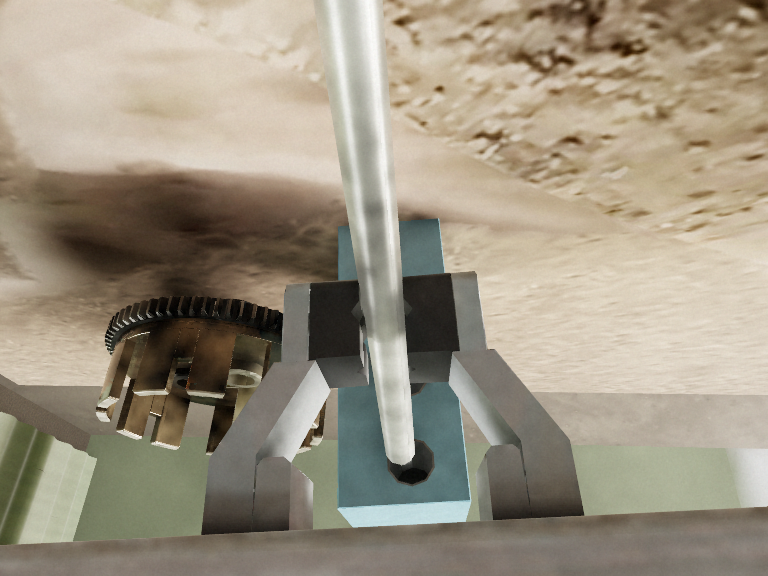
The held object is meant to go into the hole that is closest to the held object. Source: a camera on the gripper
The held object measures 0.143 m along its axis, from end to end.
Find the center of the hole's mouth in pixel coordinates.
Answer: [410, 461]

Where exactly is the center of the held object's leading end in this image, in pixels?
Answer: [400, 450]

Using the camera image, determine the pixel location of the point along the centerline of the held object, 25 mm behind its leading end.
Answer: [395, 409]

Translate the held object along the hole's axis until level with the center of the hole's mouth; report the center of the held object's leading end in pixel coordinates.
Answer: [403, 463]

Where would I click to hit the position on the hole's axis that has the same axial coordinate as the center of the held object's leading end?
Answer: [408, 448]

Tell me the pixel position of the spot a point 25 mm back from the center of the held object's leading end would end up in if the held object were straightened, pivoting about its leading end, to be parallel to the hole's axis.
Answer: [395, 424]

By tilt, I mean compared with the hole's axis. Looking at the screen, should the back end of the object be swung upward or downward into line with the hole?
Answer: downward

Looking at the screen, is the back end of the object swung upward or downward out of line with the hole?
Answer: upward

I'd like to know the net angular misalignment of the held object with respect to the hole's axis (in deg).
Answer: 10°
